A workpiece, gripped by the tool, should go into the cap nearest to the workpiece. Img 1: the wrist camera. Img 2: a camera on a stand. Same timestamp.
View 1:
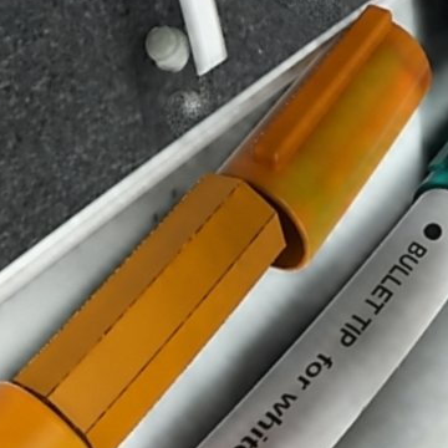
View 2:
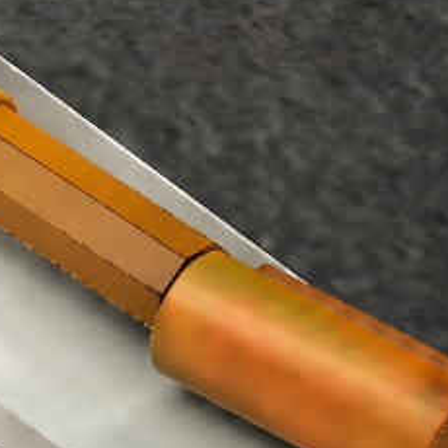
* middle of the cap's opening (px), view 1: (256, 225)
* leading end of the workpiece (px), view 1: (238, 217)
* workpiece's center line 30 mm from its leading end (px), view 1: (86, 389)
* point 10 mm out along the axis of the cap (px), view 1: (211, 278)
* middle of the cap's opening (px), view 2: (190, 312)
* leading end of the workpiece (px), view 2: (193, 292)
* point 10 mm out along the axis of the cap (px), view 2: (125, 277)
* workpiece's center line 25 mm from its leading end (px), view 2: (43, 193)
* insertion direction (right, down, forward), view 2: [0.76, 0.39, -0.52]
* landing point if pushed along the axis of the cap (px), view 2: (208, 300)
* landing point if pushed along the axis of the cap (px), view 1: (248, 205)
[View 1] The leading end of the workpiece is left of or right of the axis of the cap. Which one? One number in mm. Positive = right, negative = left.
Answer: -2.3
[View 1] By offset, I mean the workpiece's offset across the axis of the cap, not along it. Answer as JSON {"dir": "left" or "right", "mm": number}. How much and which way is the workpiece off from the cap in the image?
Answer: {"dir": "left", "mm": 2.3}
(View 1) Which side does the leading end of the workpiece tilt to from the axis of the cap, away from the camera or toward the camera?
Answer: away
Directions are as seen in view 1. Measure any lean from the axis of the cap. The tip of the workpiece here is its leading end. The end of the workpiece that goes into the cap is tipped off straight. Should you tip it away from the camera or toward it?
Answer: toward
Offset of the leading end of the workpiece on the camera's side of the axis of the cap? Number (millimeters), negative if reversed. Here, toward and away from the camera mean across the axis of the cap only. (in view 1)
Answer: 2.5
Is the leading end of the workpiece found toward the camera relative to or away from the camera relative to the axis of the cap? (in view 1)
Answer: toward
